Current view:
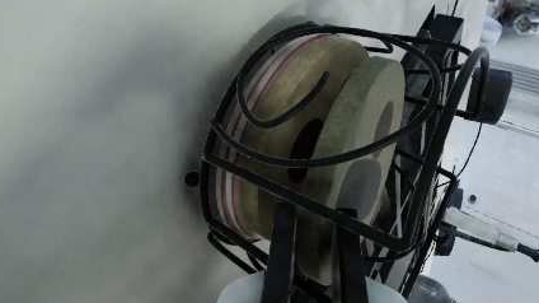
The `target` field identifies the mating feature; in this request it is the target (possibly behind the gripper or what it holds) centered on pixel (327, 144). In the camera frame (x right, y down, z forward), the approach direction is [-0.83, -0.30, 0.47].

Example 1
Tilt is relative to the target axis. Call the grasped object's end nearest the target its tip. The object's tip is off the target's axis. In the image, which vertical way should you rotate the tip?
Up

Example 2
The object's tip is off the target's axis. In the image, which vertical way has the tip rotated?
Down

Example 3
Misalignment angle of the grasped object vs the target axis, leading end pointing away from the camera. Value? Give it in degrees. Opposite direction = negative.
-3

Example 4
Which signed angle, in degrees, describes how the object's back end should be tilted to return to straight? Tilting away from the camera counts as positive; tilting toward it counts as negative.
-3°
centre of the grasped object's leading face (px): (350, 163)
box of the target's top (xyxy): [258, 40, 374, 244]
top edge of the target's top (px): (367, 48)
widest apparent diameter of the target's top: 218 px
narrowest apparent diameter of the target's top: 87 px
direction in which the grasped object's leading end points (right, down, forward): [-0.88, -0.25, 0.41]
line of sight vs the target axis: 67°
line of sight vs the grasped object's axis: 75°

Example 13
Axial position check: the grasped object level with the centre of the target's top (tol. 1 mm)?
no
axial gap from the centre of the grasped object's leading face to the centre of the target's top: 13.8 mm
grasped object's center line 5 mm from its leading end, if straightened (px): (360, 167)
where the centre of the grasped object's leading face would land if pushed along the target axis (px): (324, 152)
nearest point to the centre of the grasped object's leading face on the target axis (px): (353, 154)
